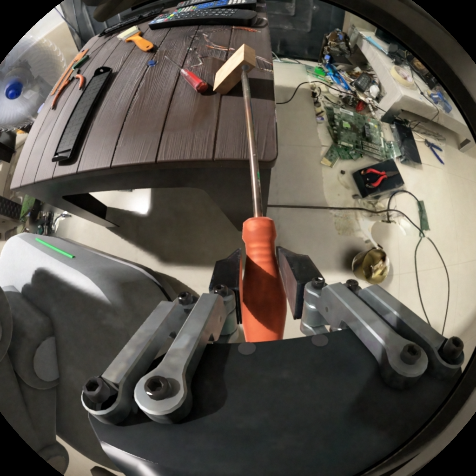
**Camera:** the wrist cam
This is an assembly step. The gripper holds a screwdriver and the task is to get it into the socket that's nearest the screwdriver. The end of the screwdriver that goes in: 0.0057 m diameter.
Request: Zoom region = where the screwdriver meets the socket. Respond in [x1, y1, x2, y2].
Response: [190, 10, 290, 110]
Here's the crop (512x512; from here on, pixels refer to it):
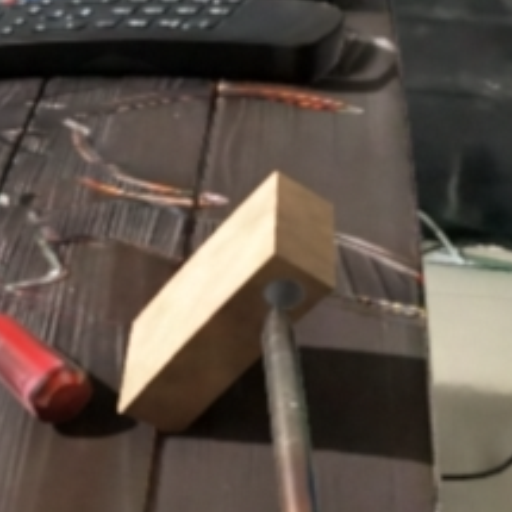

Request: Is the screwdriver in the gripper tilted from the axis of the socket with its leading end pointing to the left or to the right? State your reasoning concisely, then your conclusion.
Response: Leading end at (275, 304)
50 mm back along its center line: (298, 494)
If it were straight, that would be at (267, 486)
The difference has a component of 31.8 px to the right
At about 6.58 px/mm, that's 31.8 / 6.58 = 4.8 mm
Its rear end leans asin(4.8 / 50) = 6° that way, so its leading end points to the left
So: left

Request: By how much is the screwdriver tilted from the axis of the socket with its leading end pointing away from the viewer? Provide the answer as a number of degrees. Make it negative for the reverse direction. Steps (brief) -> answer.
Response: If it were straight, the screwdriver would be seen about 36° from end-on
It's seen about 39° from end-on
Its rear end leans 39 - 36 = 3° away from the viewer, so its leading end points toward the viewer
So: -3

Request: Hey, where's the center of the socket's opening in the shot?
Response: (284, 293)

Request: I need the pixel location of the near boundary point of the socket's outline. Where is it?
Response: (284, 279)

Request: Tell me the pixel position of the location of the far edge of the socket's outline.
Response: (283, 307)

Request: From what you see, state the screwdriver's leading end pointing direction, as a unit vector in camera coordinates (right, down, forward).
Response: [-0.06, -1.00, 0.07]

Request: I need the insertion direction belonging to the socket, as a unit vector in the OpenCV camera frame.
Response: [0.04, -0.99, 0.11]

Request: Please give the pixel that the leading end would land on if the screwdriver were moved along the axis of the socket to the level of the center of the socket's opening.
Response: (275, 295)

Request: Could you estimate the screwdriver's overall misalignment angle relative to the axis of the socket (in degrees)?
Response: 6°
